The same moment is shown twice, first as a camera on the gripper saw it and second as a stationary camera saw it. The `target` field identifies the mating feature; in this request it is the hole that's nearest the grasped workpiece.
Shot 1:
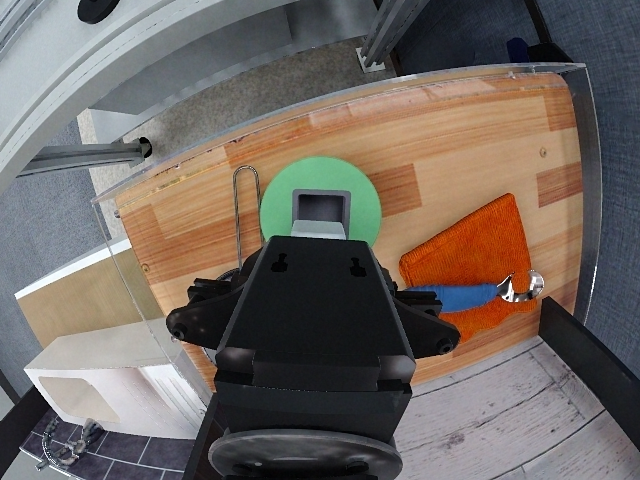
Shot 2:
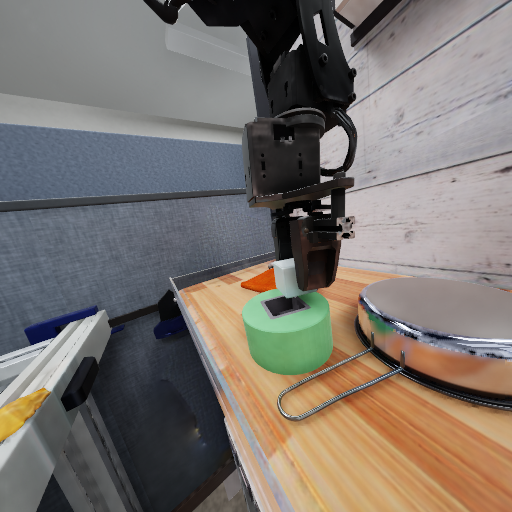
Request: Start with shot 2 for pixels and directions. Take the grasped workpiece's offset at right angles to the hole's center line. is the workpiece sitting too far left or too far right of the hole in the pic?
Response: too far right
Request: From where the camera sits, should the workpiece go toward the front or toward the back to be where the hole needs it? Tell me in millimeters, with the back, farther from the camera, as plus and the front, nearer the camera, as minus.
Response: -2.1 mm
